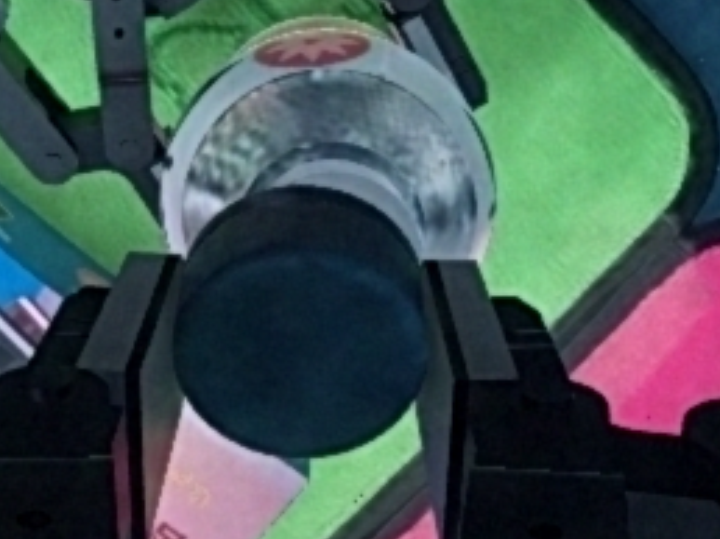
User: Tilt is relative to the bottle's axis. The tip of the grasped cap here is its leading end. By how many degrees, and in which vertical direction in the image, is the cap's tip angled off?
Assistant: 18° up
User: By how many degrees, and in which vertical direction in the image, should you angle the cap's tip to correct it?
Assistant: 18° down
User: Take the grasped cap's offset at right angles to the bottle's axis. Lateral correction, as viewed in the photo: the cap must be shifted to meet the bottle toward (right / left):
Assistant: Right
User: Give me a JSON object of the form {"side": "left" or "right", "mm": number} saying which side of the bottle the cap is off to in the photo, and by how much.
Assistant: {"side": "left", "mm": 5}
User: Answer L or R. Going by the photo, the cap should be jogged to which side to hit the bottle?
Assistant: R
